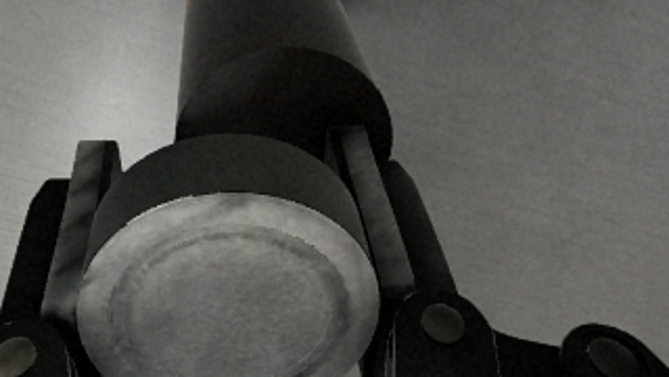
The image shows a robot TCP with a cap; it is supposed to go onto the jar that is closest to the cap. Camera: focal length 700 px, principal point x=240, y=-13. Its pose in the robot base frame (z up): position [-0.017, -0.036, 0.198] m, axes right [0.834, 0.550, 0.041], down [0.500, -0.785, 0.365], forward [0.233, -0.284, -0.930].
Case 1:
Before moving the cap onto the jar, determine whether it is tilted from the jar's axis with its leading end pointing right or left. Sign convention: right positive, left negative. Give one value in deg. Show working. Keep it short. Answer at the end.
Leading end at x=226, y=246
10 mm back along its center line: x=228, y=300
If it were straight, that would be at x=228, y=298
The difference has a component of 0.0 px right
At about 7.34 px/mm, that's 0.0 / 7.34 = 0.0 mm
Its rear end leans asin(0.0 / 10) = 0° that way
Answer: 0
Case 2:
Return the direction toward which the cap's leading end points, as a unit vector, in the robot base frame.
[-0.03, 0.03, -1.00]
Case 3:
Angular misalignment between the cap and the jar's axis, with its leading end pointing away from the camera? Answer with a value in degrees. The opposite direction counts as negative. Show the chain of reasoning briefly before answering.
If it were straight, the cap would be seen about 42° from end-on
It's seen about 44° from end-on
Its rear end leans 44 - 42 = 2° away from the camera, so its leading end points toward the camera
Answer: -2
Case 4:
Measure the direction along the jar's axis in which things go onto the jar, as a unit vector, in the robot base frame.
[0.00, 0.00, -1.00]
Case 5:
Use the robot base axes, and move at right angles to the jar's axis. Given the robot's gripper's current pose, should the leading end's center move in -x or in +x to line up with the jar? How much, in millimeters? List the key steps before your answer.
Move right ≈ 11.1 mm, along [0.78, 0.63, 0.00]
Move away from the camera ≈ 0.9 mm, along [0.63, -0.78, 0.00]
x: 11.1 × 0.78 + 0.9 × 0.63 = 9.2 mm
Answer: +x, 9.2 mm
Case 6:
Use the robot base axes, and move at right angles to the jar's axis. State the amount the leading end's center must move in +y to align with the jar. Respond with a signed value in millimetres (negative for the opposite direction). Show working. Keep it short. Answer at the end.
Move right ≈ 11.1 mm, along [0.78, 0.63, 0.00]
Move away from the camera ≈ 0.9 mm, along [0.63, -0.78, 0.00]
y: 11.1 × 0.63 + 0.9 × -0.78 = 6.3 mm
Answer: 6.3
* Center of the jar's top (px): x=284, y=146
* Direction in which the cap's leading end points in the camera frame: [-0.05, -0.41, 0.91]
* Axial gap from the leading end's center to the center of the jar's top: 25.2 mm
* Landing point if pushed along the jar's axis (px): x=223, y=148
